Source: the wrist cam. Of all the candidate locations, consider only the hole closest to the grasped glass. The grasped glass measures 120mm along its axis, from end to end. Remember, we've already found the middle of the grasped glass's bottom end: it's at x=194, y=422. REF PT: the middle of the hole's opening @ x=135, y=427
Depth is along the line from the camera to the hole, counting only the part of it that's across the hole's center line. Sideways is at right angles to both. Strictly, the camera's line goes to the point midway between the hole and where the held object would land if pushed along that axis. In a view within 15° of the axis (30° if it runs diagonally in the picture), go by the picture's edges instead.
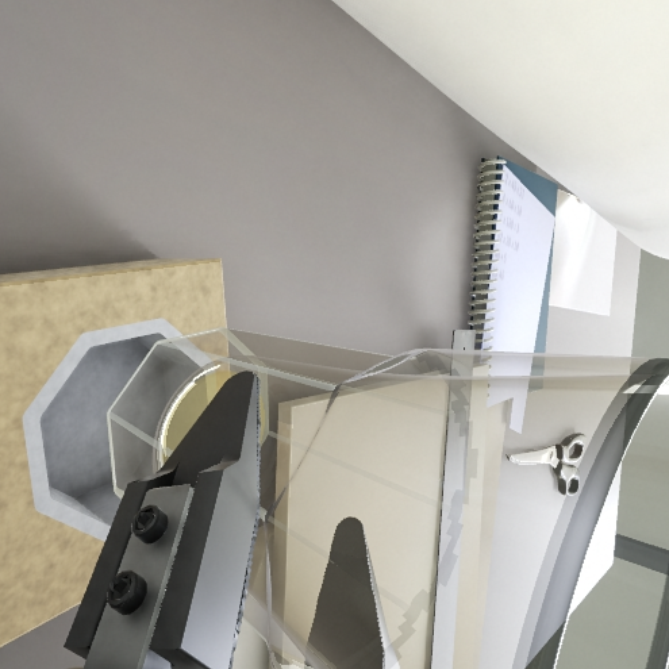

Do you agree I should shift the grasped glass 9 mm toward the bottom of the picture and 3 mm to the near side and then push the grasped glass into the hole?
No. Swing the grasped glass's tail end 3.5° toward the top of the picture, pivoting on its leading end. Then make that move, and guide it straight in.

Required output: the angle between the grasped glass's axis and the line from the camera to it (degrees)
39.3°

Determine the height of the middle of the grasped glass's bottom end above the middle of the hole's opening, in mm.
24 mm

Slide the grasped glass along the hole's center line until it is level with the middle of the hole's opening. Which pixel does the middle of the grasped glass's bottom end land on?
x=153, y=406
